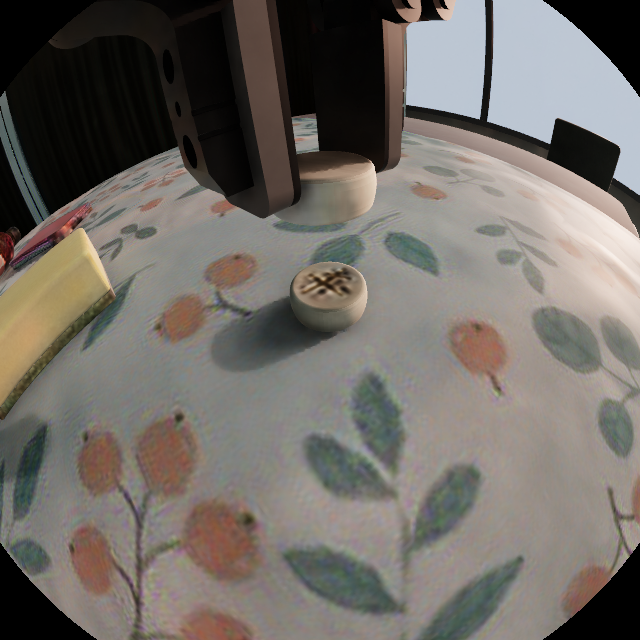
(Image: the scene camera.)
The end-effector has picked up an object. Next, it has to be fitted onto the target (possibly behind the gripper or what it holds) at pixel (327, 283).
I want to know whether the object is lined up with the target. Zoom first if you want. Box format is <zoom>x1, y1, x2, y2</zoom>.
<zoom>190, 90, 450, 350</zoom>
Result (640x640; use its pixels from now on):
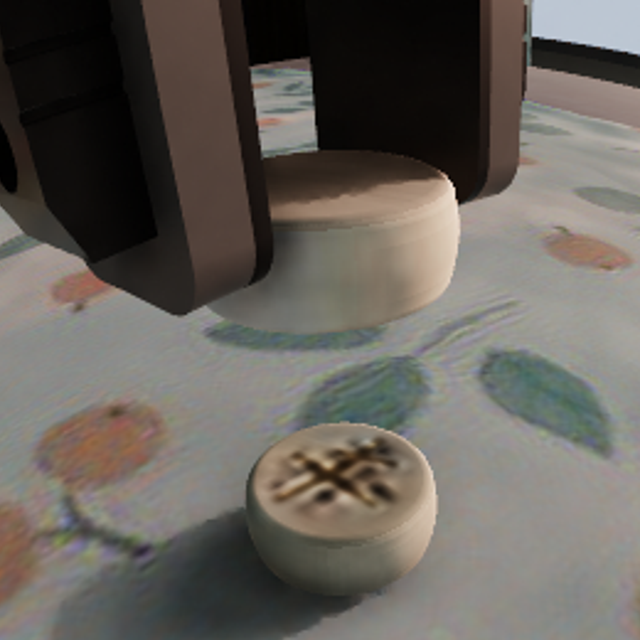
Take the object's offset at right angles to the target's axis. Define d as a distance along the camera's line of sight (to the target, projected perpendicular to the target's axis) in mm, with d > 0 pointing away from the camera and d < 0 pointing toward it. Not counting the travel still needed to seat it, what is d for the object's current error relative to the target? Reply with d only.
-4
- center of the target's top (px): (338, 475)
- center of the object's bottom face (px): (324, 278)
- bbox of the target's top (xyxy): [245, 419, 432, 544]
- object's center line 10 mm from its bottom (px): (316, 179)
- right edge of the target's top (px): (433, 469)
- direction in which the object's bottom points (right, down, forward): [0.07, 0.64, 0.76]
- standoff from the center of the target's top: 28 mm
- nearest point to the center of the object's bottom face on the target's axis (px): (324, 262)
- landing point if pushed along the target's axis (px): (339, 496)
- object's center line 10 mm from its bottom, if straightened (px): (316, 178)
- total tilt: 1°
